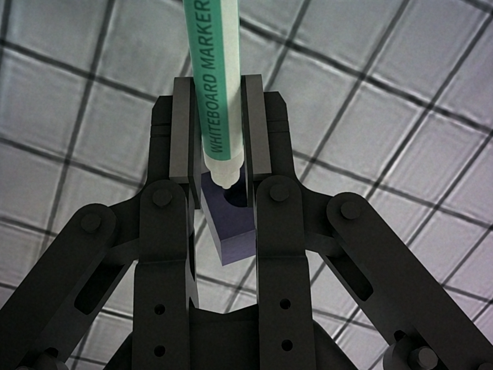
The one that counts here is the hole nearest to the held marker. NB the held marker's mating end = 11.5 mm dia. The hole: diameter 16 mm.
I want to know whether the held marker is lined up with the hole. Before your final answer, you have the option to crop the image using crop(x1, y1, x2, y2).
crop(180, 120, 290, 230)
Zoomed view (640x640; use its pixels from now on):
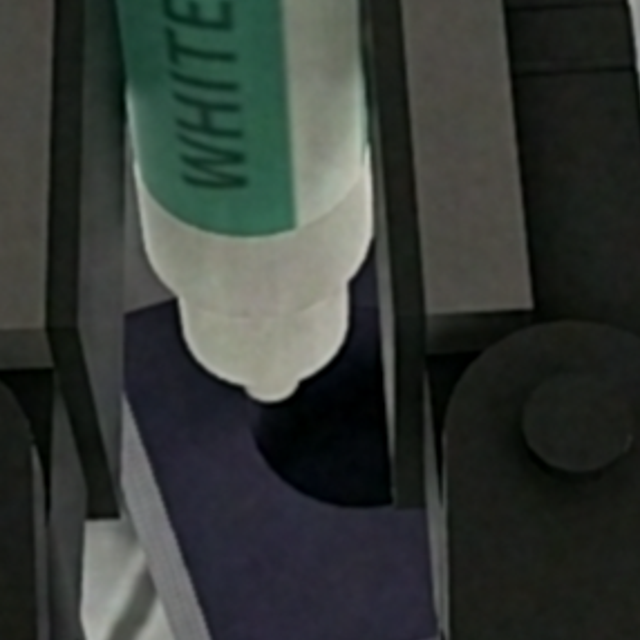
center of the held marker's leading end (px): [271, 393]
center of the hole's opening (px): [359, 405]
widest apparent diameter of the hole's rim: 225 px
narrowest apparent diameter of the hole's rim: 201 px
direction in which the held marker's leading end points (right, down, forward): [0.01, 0.57, 0.82]
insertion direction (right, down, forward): [-0.02, 0.45, 0.89]
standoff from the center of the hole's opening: 2.0 mm
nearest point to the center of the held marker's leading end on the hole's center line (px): [360, 393]
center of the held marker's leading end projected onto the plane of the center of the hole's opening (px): [272, 405]
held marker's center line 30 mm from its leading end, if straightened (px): [264, 175]
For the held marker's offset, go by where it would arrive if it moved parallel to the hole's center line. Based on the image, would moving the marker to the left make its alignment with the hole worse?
Yes
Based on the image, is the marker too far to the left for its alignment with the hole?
Yes
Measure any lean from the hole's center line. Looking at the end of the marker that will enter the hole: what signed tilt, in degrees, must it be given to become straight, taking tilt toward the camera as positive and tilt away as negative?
-8°
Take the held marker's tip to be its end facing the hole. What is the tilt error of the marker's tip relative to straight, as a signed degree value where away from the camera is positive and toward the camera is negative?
-8°
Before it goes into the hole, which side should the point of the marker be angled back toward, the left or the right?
It should be angled back toward the left.
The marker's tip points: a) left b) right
b
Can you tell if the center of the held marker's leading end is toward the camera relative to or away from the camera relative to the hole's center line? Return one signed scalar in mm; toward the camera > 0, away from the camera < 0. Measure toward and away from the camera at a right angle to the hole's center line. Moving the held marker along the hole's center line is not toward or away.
0.0
